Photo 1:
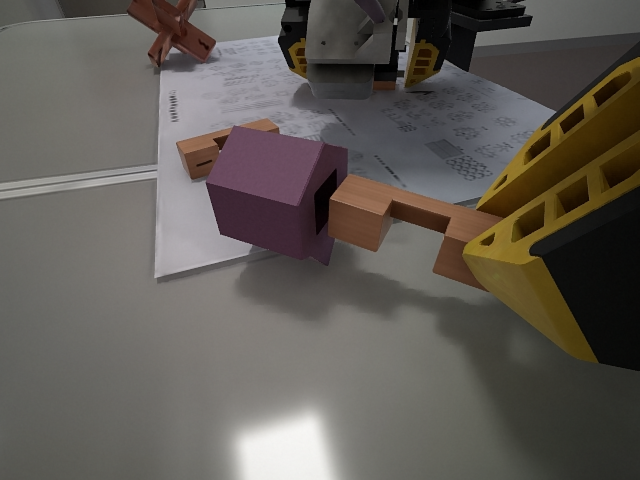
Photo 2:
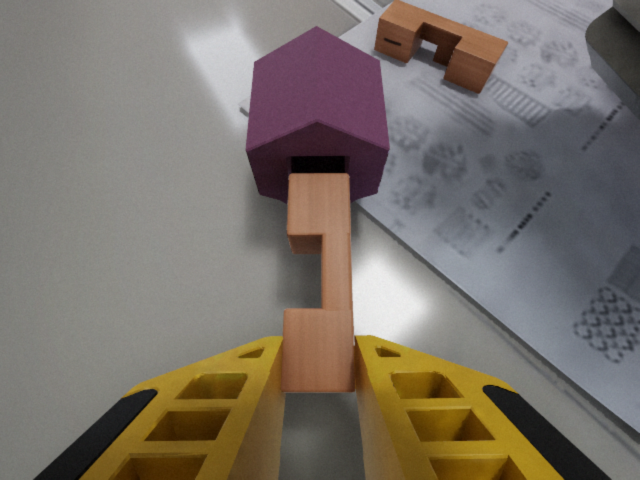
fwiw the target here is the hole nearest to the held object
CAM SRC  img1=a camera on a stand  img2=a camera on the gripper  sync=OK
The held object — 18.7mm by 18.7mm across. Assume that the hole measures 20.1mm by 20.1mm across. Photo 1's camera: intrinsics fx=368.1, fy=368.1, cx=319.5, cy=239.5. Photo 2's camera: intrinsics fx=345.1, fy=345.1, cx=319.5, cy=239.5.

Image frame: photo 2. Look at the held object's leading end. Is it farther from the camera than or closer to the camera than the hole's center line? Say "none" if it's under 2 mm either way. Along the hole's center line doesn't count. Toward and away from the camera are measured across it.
none
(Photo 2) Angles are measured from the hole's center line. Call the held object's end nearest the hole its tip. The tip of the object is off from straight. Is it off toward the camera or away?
toward
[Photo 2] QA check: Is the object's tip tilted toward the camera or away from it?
The tip is tilted 4° toward the camera.
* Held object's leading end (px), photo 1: (337, 204)
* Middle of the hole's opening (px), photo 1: (326, 201)
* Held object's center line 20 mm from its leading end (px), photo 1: (386, 220)
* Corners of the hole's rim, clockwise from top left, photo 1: (336, 167), (336, 208), (316, 236), (314, 194)
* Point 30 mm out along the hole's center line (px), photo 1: (400, 220)
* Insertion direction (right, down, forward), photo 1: [-0.90, -0.26, 0.34]
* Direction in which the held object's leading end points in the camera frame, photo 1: [-0.90, -0.32, 0.31]
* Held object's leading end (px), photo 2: (319, 186)
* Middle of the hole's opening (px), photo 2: (318, 174)
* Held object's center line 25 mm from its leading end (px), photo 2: (319, 259)
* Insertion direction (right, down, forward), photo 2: [-0.01, -0.91, 0.41]
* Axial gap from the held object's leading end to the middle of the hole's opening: 5 mm
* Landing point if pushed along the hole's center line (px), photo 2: (319, 175)
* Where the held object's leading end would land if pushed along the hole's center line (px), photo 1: (326, 201)
